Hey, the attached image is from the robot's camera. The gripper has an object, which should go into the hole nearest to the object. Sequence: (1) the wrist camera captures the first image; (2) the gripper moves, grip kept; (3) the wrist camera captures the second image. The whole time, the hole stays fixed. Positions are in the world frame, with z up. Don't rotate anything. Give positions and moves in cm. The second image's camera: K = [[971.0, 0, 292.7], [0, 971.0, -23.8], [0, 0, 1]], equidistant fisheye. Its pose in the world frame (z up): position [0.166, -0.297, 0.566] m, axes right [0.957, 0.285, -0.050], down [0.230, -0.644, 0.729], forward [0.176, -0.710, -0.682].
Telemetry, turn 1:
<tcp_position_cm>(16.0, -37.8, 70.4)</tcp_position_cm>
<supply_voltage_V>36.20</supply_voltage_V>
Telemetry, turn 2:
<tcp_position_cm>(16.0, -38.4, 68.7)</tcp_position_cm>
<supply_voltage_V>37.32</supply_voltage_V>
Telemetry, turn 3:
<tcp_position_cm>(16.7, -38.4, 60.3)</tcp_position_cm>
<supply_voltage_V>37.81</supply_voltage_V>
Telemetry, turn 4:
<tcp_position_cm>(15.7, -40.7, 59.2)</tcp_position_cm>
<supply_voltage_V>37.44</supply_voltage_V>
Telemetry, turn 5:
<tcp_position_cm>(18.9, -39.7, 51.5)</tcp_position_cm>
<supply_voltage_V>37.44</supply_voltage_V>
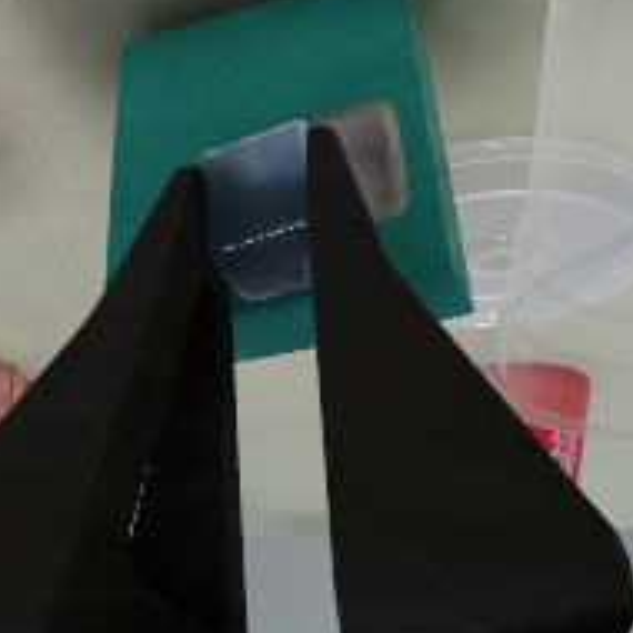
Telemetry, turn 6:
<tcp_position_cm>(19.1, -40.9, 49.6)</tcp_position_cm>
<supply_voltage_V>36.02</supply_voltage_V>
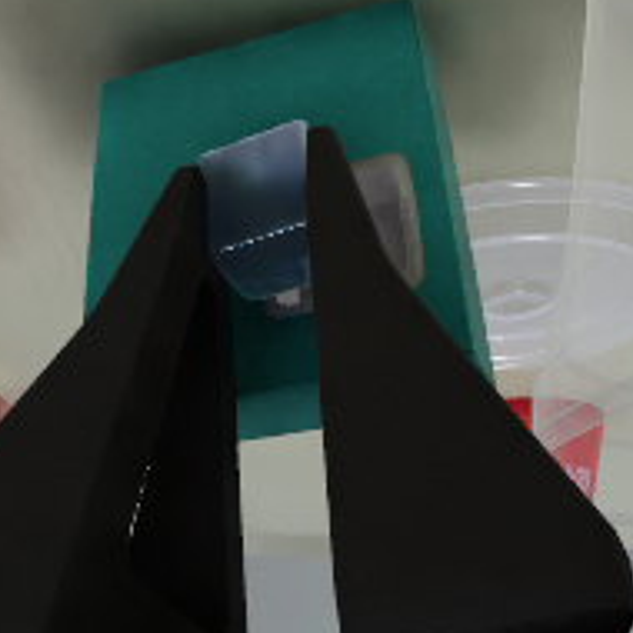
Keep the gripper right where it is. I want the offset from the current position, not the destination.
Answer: (0.0, 0.0, 0.0)
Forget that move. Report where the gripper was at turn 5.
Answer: (18.9, -39.7, 51.5)
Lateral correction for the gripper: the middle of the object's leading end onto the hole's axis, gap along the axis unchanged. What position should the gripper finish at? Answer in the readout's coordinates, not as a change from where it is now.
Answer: (19.6, -40.6, 49.5)
